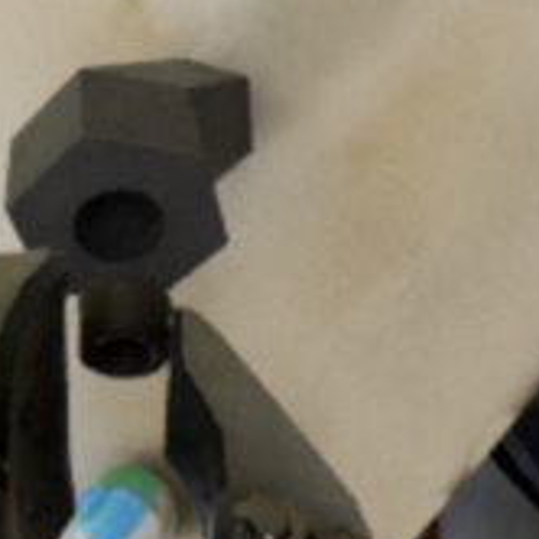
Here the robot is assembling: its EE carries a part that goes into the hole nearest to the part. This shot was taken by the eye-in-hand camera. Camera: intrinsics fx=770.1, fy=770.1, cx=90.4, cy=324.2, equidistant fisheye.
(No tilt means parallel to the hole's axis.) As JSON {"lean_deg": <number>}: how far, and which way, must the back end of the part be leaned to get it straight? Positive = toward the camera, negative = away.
{"lean_deg": 7}
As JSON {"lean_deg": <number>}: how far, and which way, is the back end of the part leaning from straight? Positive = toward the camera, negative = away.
{"lean_deg": -7}
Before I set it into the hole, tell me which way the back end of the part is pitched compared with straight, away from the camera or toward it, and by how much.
Away from the camera by 7°
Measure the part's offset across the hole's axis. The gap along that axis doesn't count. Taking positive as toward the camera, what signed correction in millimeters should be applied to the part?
+5.0 mm
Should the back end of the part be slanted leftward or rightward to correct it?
It should be slanted rightward.
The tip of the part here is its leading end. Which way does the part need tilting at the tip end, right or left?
Left
